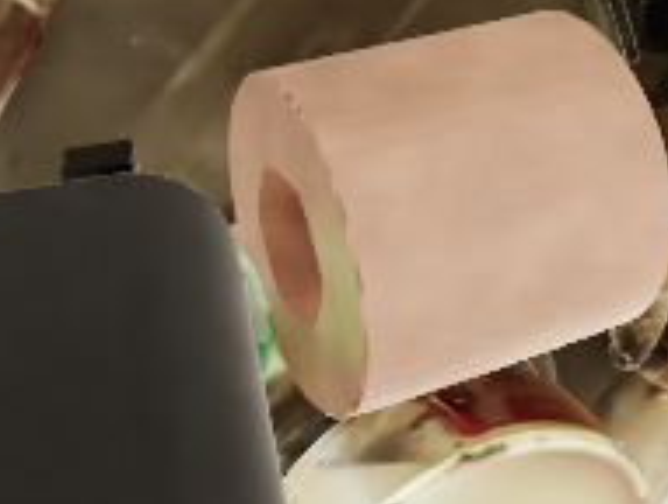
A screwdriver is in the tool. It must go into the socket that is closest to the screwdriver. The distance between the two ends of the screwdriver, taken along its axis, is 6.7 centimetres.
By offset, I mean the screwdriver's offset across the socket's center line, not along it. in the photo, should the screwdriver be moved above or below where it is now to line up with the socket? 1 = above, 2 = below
1

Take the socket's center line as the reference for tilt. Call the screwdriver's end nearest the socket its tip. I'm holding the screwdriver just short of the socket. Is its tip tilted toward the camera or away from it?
Toward the camera.

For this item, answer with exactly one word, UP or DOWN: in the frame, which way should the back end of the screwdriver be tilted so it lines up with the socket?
UP

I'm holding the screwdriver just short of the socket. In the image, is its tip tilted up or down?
Up
